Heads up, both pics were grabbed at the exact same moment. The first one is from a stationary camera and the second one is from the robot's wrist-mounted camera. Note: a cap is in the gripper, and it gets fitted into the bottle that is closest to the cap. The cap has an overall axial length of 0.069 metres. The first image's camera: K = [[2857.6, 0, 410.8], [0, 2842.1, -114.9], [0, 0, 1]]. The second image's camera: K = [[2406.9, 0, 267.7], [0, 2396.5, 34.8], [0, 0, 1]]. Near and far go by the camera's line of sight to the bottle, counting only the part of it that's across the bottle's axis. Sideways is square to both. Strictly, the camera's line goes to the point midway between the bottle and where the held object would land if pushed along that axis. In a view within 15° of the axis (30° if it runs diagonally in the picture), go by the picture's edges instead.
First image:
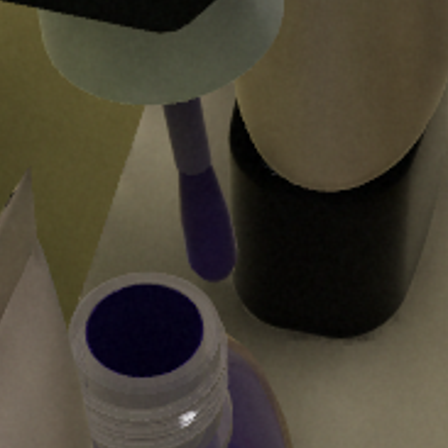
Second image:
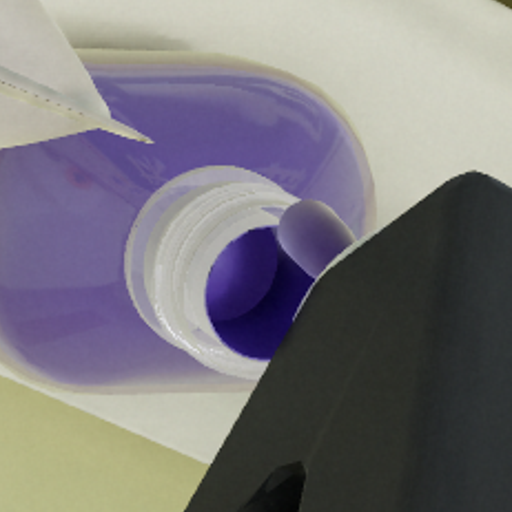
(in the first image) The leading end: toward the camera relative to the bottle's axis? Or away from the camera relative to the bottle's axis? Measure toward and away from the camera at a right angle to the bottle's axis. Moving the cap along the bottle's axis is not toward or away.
away
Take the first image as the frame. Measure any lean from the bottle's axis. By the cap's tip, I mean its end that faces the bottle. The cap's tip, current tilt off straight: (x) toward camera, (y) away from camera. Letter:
x
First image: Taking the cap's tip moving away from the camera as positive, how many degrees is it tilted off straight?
-2°
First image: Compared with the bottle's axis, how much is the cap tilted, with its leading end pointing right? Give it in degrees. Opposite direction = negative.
7
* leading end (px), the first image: [215, 267]
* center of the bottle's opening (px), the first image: [144, 329]
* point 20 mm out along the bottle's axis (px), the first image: [136, 165]
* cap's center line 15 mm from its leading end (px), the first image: [188, 138]
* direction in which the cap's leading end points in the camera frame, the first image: [0.09, 0.73, 0.67]
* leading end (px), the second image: [301, 222]
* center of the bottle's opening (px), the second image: [271, 293]
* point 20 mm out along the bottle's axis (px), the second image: [375, 359]
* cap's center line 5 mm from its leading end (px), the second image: [322, 244]
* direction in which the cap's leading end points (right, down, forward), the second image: [-0.25, -0.20, 0.95]
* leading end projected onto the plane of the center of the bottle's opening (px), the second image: [272, 208]
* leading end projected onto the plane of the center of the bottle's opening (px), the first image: [216, 314]
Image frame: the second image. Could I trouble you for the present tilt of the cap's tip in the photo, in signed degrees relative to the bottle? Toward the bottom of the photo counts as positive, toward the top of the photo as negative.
-7°
